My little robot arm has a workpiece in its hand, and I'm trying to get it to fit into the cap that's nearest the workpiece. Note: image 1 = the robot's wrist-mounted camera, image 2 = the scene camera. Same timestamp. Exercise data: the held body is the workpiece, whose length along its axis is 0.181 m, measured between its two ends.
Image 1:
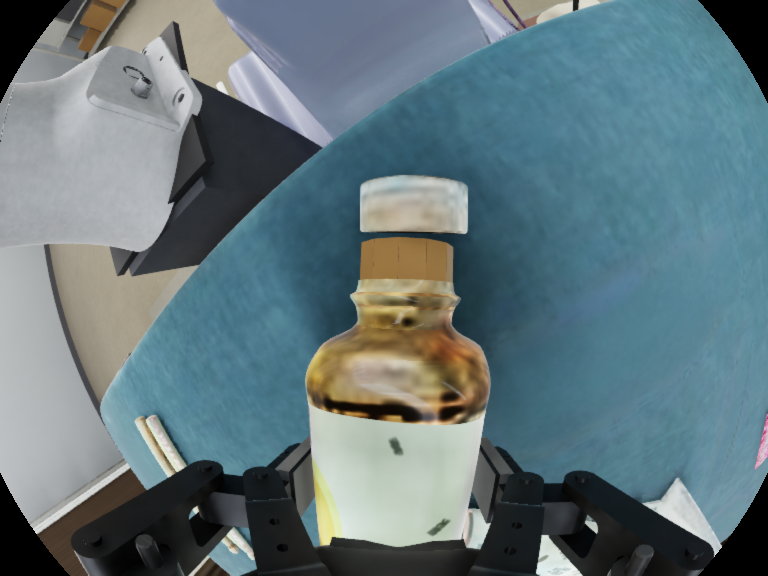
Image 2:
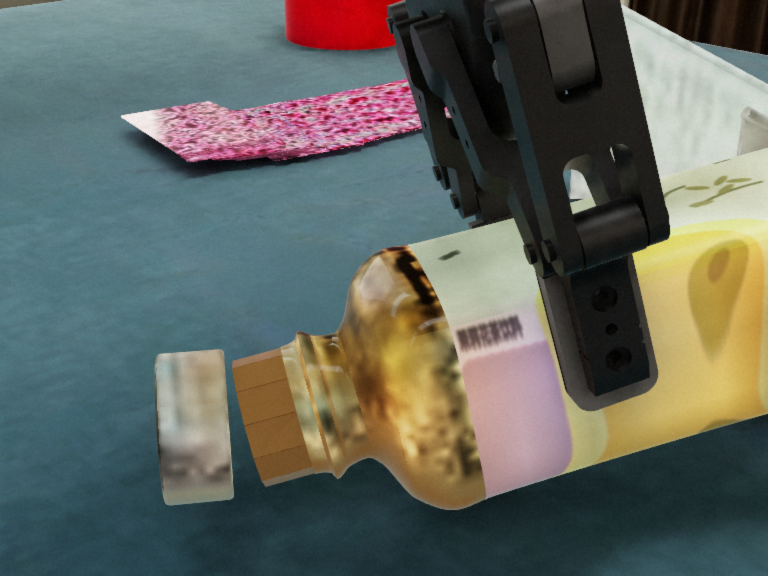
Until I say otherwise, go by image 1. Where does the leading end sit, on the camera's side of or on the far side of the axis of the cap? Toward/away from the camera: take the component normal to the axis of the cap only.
Camera's side
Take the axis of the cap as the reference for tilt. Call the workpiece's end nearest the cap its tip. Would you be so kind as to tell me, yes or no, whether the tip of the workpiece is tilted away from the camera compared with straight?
Yes
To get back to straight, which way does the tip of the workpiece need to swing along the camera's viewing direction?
Toward the camera
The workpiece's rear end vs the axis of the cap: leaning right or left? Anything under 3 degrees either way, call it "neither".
neither
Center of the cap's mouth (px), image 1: (413, 232)
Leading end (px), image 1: (406, 246)
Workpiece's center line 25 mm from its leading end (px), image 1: (405, 312)
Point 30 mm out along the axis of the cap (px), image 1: (412, 309)
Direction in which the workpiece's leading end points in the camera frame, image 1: [0.03, -1.00, 0.03]
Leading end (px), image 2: (248, 423)
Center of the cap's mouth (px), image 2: (228, 423)
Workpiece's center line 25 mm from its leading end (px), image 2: (337, 398)
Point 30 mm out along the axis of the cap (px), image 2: (338, 414)
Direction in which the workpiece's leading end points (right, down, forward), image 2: [-0.96, 0.27, -0.08]
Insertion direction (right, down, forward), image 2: [-0.99, 0.07, -0.15]
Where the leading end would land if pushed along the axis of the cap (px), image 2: (229, 425)
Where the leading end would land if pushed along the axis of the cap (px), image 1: (406, 232)
